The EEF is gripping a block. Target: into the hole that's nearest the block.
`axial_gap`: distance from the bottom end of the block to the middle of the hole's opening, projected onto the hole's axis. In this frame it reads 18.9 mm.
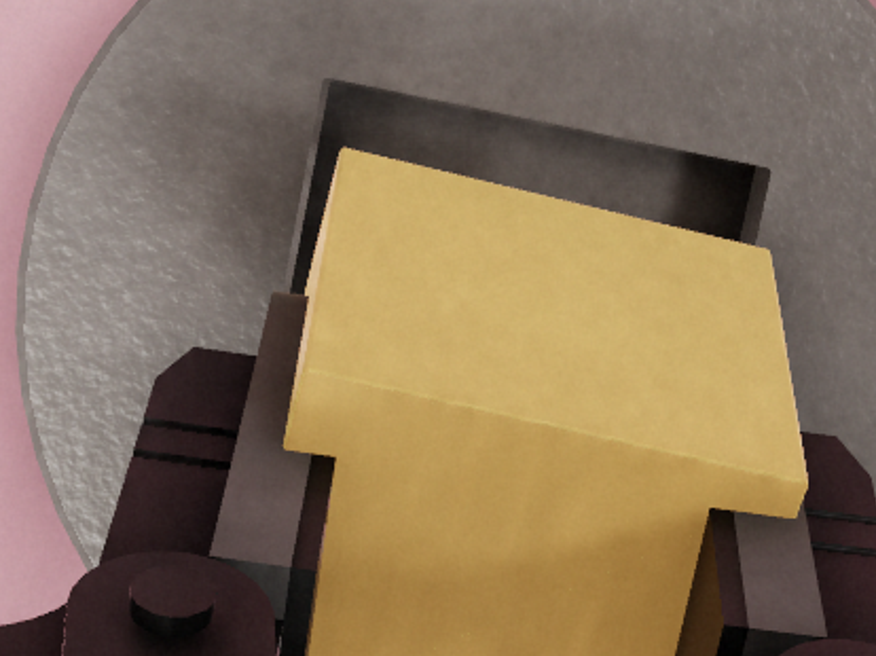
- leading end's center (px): [506, 371]
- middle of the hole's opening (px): [505, 334]
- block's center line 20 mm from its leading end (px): [501, 512]
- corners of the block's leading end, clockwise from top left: [341, 145], [771, 248], [654, 576], [255, 488]
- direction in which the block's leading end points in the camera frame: [0.00, -0.51, 0.86]
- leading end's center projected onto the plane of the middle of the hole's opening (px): [504, 336]
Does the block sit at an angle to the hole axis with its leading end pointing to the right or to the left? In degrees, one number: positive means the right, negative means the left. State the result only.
1
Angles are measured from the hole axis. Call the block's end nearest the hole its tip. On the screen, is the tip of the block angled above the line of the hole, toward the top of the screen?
Yes
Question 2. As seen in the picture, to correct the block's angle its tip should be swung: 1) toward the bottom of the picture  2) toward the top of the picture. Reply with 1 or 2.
1
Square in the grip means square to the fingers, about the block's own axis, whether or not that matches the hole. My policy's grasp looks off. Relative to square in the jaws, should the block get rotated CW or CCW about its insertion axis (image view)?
CCW
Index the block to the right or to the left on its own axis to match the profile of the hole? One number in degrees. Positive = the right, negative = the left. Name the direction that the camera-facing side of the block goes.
-3
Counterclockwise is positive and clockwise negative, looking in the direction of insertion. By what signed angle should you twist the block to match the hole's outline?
+3°
